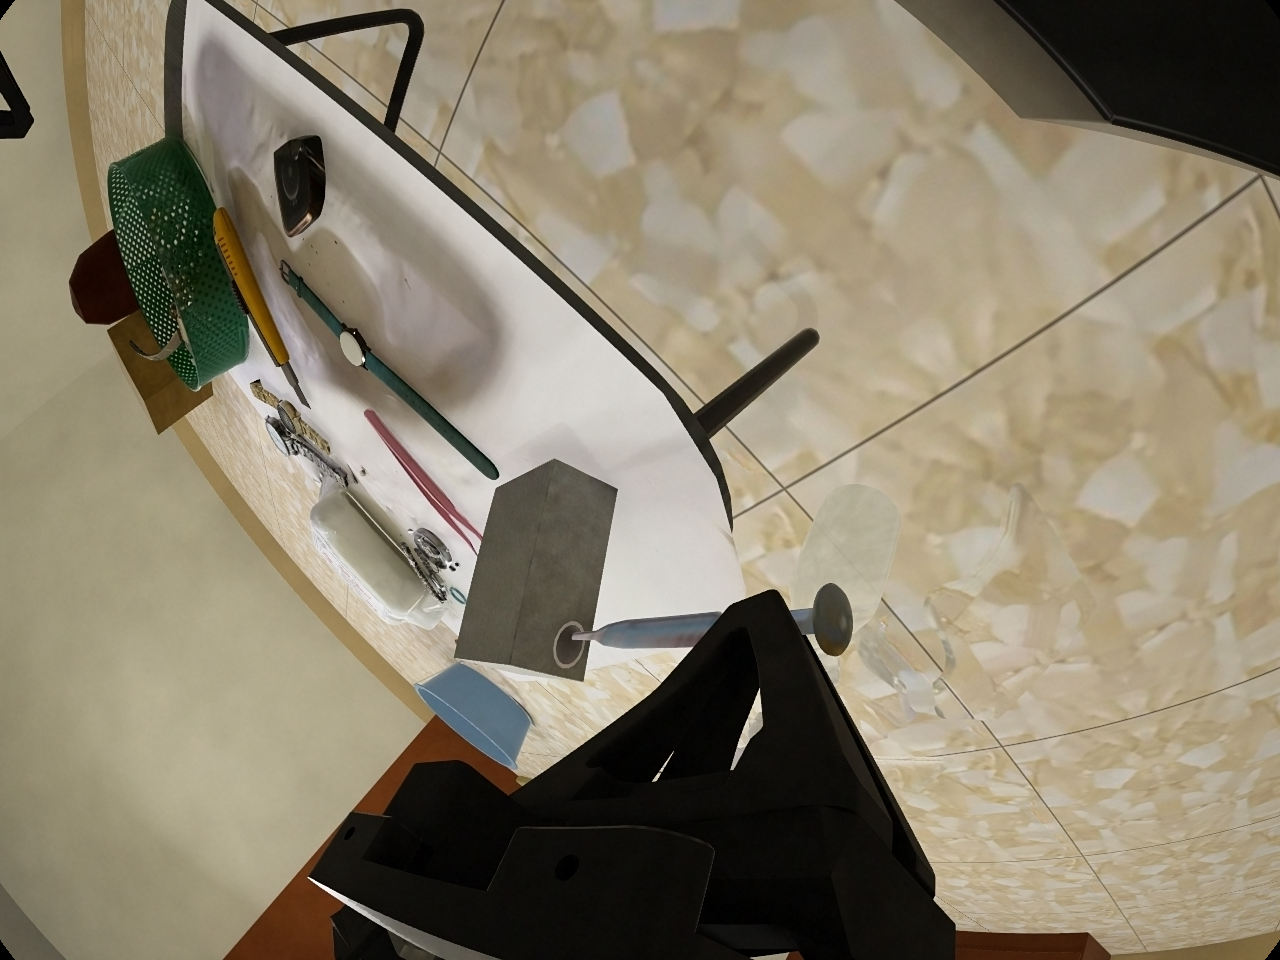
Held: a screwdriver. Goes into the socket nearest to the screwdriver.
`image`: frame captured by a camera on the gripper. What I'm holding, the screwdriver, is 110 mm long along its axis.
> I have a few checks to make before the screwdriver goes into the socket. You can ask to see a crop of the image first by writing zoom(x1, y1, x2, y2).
zoom(550, 590, 650, 690)
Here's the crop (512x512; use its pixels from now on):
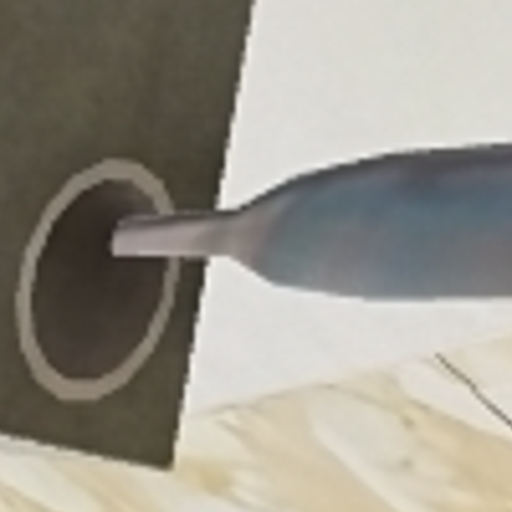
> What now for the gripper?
Move the screwdriver 3 mm down in the image. Then slide it straight in.
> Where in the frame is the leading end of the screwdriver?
[118, 236]
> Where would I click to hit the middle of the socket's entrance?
[100, 280]
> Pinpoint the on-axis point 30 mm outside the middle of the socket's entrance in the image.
[358, 282]
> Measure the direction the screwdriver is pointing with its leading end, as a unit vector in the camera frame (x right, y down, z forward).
[-0.63, 0.24, 0.74]
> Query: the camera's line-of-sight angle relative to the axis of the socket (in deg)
33 degrees
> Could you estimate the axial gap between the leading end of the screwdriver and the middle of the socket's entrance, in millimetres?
0 mm
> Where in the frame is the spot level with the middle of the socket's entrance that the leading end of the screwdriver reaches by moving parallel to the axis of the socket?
[117, 236]
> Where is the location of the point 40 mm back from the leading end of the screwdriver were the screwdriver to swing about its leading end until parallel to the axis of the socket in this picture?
[480, 230]
